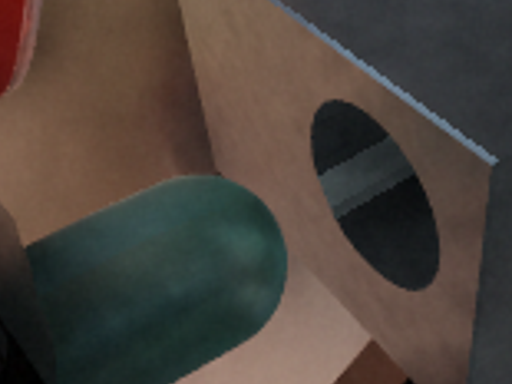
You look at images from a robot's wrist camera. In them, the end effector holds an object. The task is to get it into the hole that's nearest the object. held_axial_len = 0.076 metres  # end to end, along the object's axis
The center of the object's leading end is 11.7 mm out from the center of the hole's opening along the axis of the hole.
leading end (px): (276, 220)
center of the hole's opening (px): (369, 197)
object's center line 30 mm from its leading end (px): (72, 330)
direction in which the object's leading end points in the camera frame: [0.88, -0.48, -0.03]
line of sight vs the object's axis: 85°
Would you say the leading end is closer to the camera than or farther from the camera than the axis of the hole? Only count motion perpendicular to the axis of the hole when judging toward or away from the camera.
farther
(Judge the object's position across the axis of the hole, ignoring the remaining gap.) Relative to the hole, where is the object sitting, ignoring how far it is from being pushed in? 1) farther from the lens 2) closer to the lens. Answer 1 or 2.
1
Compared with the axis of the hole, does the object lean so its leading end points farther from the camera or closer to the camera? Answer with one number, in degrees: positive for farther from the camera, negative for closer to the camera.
-13
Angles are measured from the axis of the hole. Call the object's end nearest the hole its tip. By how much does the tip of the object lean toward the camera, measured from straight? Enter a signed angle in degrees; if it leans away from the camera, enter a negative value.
13°
